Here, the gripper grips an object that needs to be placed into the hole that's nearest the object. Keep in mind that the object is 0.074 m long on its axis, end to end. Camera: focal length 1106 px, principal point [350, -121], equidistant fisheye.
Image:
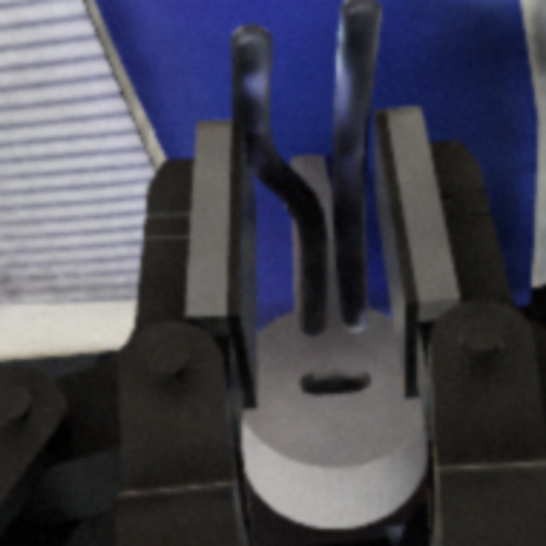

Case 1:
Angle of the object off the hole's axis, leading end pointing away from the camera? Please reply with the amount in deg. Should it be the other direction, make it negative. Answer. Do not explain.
0

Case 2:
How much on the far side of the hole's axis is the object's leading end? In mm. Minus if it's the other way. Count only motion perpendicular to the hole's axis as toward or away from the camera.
+3

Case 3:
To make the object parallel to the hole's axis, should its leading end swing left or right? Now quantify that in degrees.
0 degrees
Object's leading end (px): [334, 329]
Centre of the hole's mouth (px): [334, 382]
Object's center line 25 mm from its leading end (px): [333, 241]
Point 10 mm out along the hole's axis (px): [334, 352]
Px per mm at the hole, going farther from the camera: 4.5
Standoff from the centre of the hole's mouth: 13 mm
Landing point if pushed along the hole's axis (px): [334, 368]
